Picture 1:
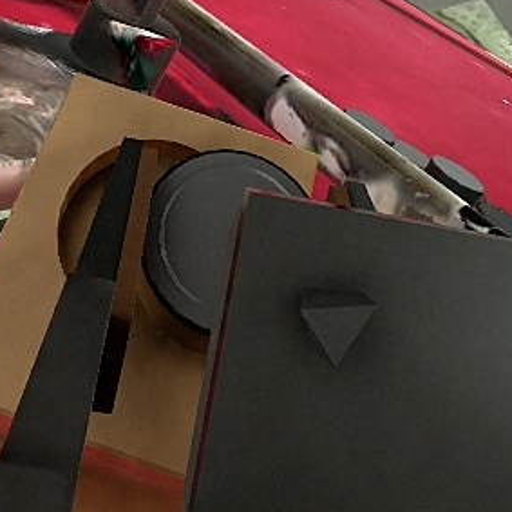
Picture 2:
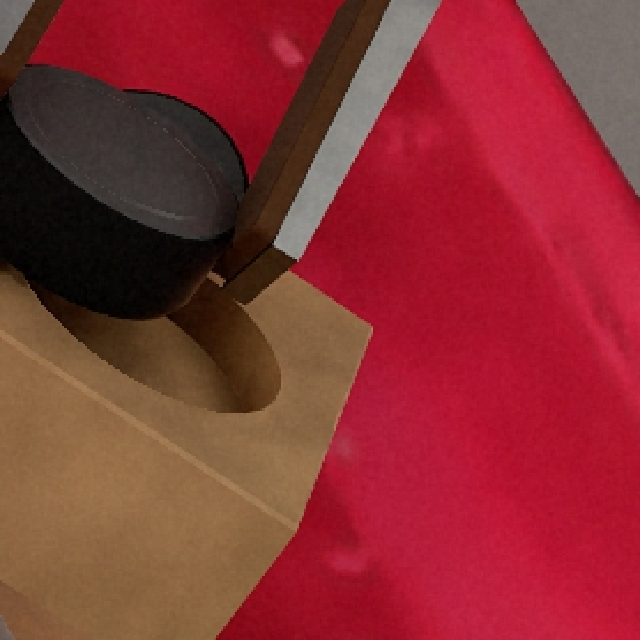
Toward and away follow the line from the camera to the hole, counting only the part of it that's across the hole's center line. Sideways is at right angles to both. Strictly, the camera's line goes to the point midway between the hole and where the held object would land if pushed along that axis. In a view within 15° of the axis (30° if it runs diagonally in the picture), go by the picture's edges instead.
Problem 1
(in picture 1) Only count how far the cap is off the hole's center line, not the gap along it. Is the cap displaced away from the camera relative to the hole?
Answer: No

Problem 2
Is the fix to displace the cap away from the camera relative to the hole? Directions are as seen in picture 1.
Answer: Yes

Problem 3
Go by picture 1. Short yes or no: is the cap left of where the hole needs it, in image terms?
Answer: No

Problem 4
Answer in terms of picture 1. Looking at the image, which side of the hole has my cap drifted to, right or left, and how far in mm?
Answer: Right, 14.3 mm

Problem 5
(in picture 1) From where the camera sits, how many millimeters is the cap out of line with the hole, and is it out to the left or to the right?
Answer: 14.3 mm, to the right
